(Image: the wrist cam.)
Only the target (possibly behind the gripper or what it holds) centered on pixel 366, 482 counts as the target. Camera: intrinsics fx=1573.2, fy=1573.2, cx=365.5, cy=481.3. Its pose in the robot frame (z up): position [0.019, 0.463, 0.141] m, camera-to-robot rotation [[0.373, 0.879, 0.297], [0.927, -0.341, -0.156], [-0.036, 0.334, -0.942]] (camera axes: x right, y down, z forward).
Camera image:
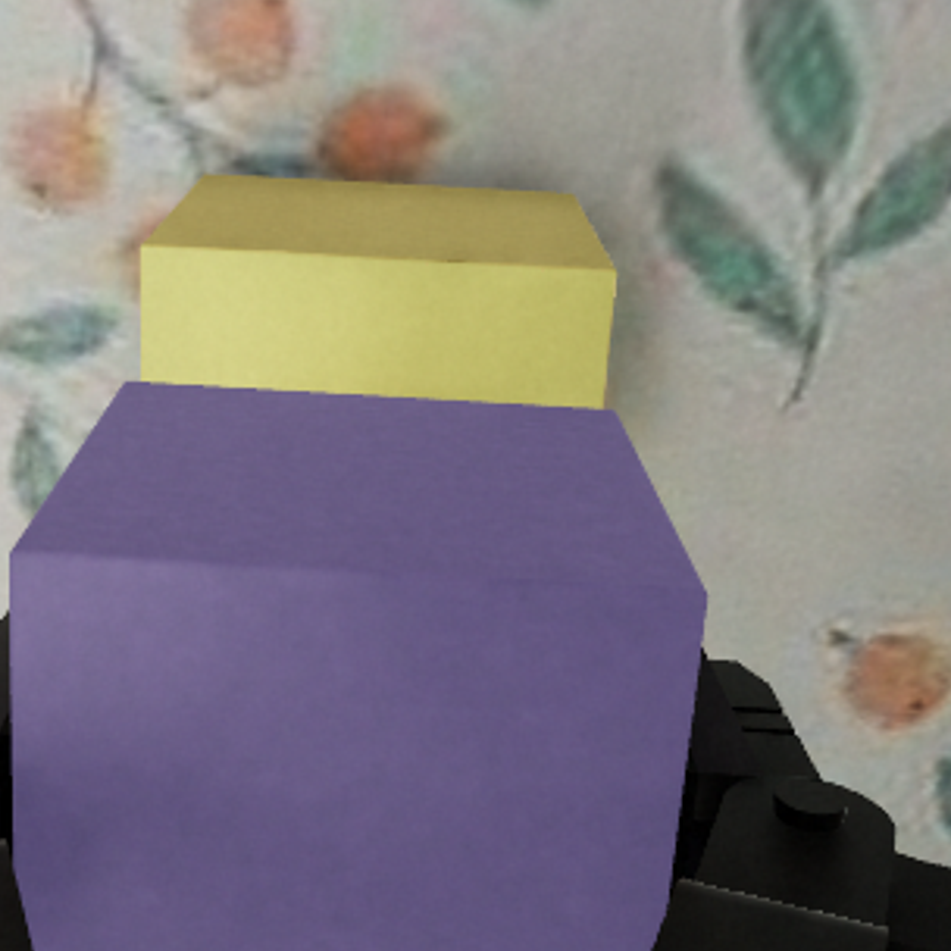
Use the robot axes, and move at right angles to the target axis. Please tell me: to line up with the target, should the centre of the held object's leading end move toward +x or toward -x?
+x
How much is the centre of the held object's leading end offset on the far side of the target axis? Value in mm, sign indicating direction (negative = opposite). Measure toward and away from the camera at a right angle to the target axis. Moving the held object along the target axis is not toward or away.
-10.8
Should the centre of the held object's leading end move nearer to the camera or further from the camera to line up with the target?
Further
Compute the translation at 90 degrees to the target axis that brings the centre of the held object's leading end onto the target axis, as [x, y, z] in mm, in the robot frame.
[9.4, -5.4, 0.0]
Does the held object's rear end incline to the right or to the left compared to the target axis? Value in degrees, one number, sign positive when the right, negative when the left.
1
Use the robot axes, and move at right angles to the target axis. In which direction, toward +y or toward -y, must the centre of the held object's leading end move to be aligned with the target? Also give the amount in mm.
5.4 mm -y
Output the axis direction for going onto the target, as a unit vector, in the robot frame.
[0.00, 0.00, -1.00]
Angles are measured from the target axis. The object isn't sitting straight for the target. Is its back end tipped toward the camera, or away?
Toward
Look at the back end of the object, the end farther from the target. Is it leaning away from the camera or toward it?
Toward it
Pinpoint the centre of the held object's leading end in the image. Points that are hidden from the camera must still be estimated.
[356, 622]
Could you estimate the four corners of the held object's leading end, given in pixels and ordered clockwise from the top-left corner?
[123, 378], [616, 408], [569, 844], [119, 817]
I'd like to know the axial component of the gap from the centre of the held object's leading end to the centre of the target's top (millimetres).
75.0
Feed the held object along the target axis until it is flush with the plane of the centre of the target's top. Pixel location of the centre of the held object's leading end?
[376, 415]
